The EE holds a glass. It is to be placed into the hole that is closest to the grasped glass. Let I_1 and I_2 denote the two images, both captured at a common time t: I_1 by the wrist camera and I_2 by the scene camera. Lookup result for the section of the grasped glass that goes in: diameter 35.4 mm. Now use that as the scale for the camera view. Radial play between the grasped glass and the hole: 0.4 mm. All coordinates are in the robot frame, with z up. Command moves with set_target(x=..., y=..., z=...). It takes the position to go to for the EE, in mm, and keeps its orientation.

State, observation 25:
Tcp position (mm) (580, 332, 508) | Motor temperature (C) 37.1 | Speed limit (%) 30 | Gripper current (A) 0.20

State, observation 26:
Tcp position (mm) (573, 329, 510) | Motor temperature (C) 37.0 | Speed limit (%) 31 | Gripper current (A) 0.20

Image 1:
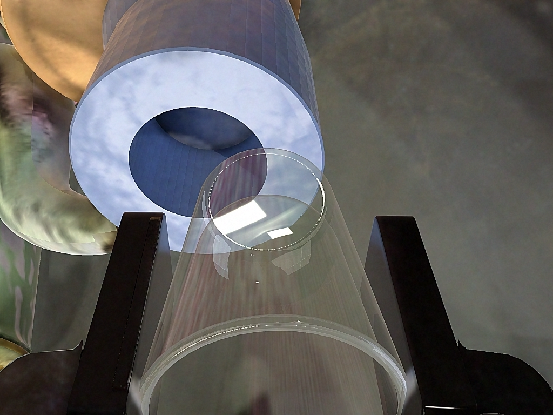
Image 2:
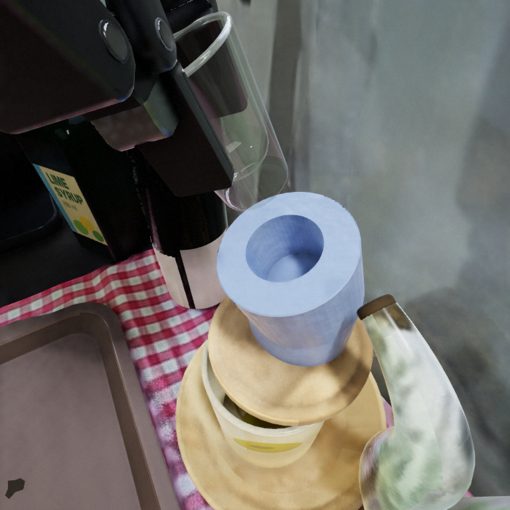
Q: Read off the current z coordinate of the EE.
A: 510 mm
